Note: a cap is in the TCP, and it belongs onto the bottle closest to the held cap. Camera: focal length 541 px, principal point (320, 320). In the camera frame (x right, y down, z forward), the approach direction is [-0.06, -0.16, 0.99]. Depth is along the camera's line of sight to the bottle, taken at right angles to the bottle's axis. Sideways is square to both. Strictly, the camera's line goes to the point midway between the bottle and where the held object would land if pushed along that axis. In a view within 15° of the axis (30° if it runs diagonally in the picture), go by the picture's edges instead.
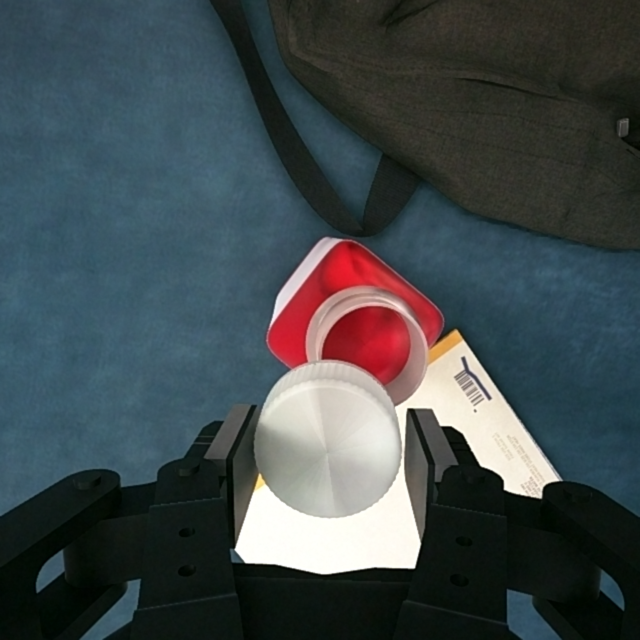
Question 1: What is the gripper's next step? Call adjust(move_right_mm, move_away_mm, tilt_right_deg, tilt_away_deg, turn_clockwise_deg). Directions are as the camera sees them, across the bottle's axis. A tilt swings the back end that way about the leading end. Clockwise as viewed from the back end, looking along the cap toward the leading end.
adjust(19.9, -12.7, 6, 0, 0)

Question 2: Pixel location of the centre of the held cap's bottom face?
(329, 425)

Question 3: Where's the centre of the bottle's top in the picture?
(373, 358)

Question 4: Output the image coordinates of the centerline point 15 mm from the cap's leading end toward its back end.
(328, 447)

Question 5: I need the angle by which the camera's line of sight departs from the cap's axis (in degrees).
23 deg

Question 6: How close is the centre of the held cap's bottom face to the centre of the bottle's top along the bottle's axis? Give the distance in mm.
6 mm

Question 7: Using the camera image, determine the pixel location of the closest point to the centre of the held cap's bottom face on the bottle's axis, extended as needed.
(377, 362)

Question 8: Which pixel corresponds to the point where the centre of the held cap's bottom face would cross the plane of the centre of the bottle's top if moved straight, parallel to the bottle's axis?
(328, 418)
